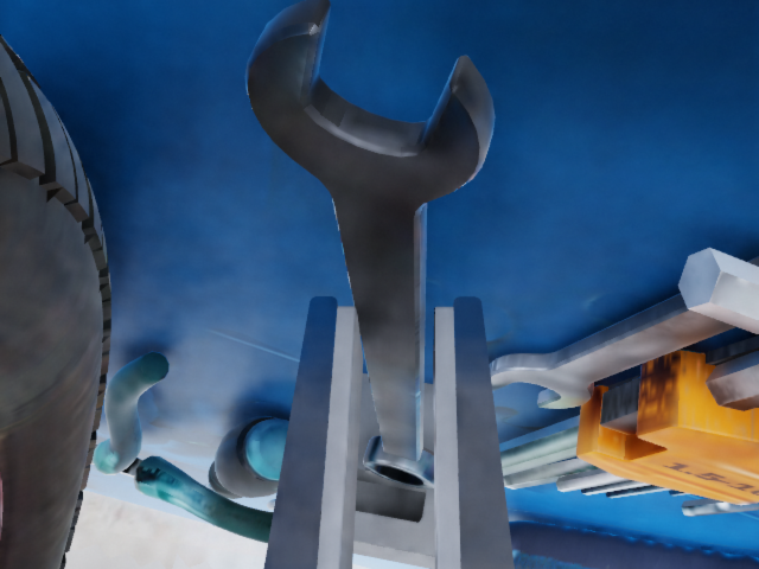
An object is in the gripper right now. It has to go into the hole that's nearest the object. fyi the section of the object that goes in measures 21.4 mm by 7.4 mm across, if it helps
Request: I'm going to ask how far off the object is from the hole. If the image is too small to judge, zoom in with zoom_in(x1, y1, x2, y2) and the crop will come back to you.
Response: zoom_in(260, 309, 520, 569)
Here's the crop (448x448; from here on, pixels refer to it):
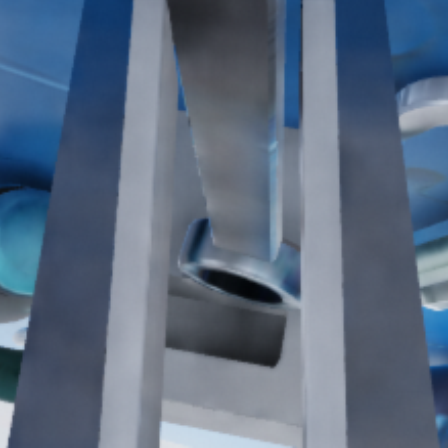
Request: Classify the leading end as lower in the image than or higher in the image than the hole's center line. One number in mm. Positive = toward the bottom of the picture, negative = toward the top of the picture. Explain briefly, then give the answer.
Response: Leading end at (250, 280), hole at (208, 318)
Gap along the axis ≈ 4.5 mm
Pushed straight in, it lands at (251, 286)
Its miss has a component of 30.6 px toward the top of the picture
Scale that way ≈ 5.96 px/mm
Offset = 30.6 / 5.96 = 5.1 mm
So: -5.1
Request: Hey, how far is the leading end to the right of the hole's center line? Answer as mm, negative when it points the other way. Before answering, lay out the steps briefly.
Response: Leading end at (250, 280), hole at (208, 318)
Gap along the axis ≈ 4.5 mm
Pushed straight in, it lands at (251, 286)
Its miss has a component of 42.9 px right
Scale that way ≈ 5.88 px/mm
Offset = 42.9 / 5.88 = 7.3 mm
So: 7.3
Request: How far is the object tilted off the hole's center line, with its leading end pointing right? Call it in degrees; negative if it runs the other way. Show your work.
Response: Leading end at (250, 280)
50 mm back along its center line: (238, 192)
If it were straight, that would be at (232, 193)
The difference has a component of 5.8 px right
At about 7.5 px/mm, that's 5.8 / 7.5 = 0.8 mm
Its rear end leans asin(0.8 / 50) = 1° that way, so its leading end points left
So: -1
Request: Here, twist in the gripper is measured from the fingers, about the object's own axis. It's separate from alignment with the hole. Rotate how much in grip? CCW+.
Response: +16°
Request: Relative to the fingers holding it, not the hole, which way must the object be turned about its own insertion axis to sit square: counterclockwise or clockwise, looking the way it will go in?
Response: Counterclockwise
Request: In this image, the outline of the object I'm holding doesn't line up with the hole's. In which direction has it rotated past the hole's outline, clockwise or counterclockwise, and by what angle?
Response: Clockwise, 6°.
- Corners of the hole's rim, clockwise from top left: (141, 269), (290, 296), (278, 368), (126, 340)
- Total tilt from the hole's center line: 1 degree
